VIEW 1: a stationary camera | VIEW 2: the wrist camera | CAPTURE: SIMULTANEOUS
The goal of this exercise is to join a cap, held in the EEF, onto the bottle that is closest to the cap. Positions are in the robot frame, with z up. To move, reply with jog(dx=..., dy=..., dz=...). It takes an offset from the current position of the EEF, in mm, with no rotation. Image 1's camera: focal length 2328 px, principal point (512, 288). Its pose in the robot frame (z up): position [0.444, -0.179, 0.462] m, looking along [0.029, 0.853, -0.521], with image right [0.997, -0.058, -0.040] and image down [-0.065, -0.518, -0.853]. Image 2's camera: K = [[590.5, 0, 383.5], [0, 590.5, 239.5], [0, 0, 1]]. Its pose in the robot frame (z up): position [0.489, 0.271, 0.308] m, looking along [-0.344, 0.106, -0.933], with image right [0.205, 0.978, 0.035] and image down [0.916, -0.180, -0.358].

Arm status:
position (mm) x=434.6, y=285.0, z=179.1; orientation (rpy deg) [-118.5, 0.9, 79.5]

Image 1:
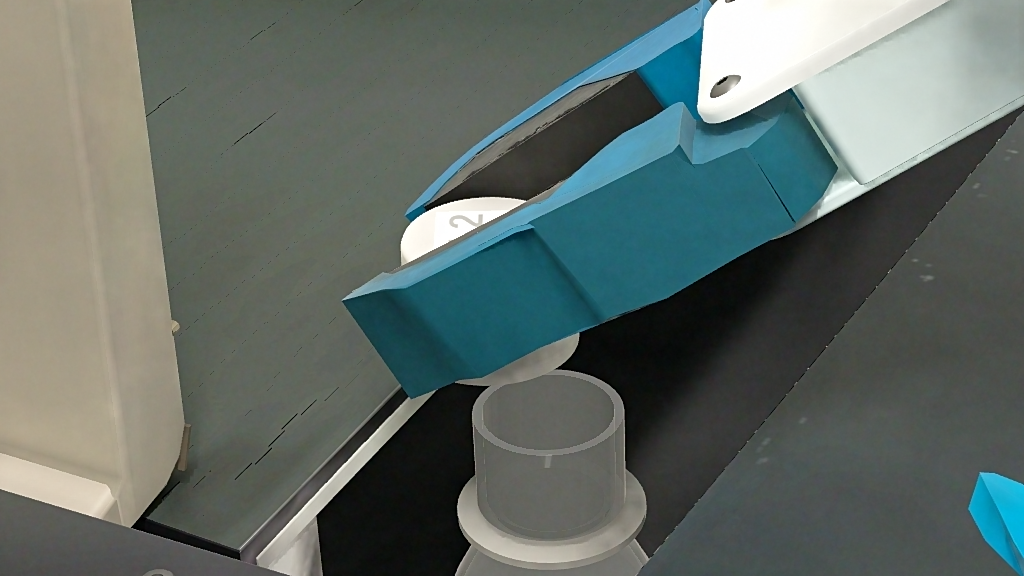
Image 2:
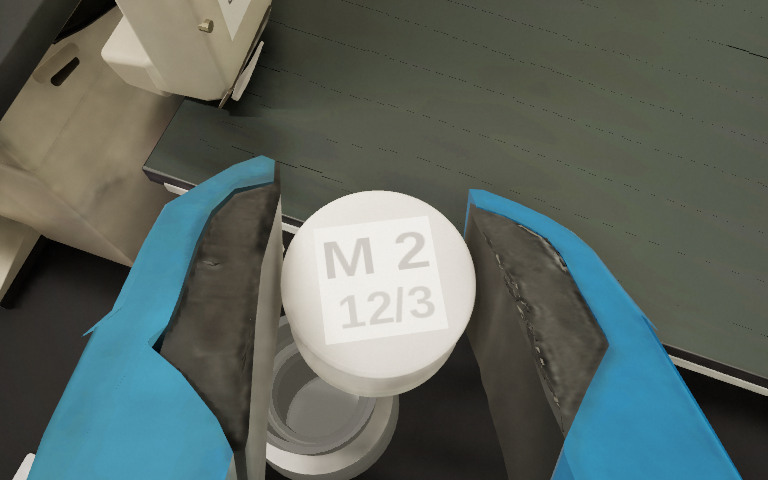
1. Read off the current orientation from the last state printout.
[-118.5, 0.9, 79.5]
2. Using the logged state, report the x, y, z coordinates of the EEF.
x=434.6, y=285.0, z=179.1
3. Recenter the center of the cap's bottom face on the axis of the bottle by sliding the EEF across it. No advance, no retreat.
jog(dx=11.7, dy=-19.2, dz=0.0)
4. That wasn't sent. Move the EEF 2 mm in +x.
jog(dx=2.0, dy=0.0, dz=0.0)
